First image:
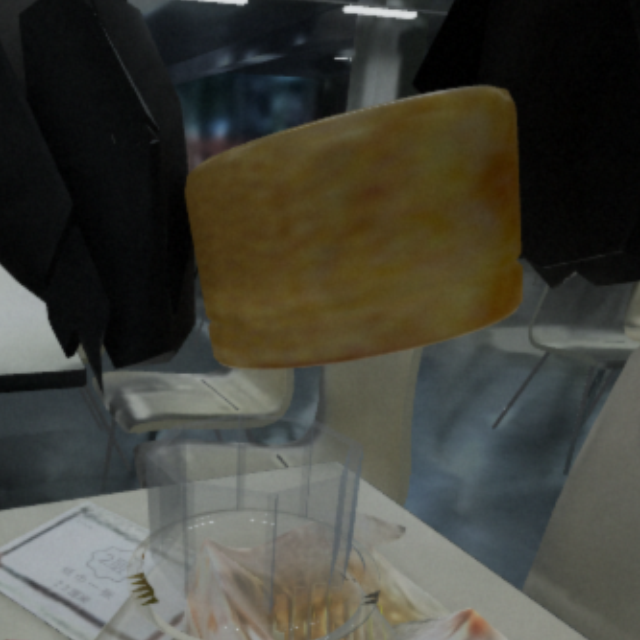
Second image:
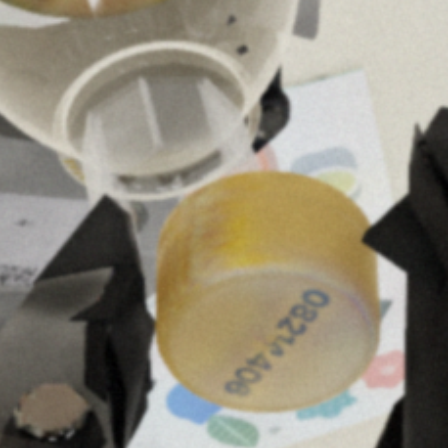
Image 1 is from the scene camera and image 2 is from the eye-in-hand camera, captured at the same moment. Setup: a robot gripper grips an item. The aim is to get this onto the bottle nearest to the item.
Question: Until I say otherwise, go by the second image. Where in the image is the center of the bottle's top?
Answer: (177, 202)

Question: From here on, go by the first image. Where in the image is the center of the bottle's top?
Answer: (255, 449)

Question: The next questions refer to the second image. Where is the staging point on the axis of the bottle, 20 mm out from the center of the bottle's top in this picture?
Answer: (207, 312)

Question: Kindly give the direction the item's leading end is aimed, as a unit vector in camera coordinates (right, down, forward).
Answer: [-0.01, -0.69, 0.72]

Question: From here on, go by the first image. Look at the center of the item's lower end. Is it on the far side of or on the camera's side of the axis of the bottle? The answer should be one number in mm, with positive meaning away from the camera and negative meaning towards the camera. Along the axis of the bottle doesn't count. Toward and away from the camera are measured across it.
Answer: 2

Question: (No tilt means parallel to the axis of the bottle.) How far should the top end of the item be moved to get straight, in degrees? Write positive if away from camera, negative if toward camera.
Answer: -4°

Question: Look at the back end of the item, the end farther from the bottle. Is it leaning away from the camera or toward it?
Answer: Away

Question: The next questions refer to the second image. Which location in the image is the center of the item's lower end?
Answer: (266, 250)

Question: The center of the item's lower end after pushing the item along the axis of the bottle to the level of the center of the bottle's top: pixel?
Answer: (246, 183)

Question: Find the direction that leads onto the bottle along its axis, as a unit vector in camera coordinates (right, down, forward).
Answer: [-0.23, -0.73, 0.65]

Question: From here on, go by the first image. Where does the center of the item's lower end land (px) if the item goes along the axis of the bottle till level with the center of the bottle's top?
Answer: (344, 447)

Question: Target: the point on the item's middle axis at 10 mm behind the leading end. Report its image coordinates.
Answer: (346, 221)

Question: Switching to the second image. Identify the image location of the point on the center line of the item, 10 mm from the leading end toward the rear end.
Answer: (267, 304)

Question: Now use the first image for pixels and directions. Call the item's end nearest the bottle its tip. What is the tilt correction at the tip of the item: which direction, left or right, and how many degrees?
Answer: Left, 13°

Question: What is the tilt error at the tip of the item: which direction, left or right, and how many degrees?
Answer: Right, 13°

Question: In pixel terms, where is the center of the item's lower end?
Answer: (358, 329)
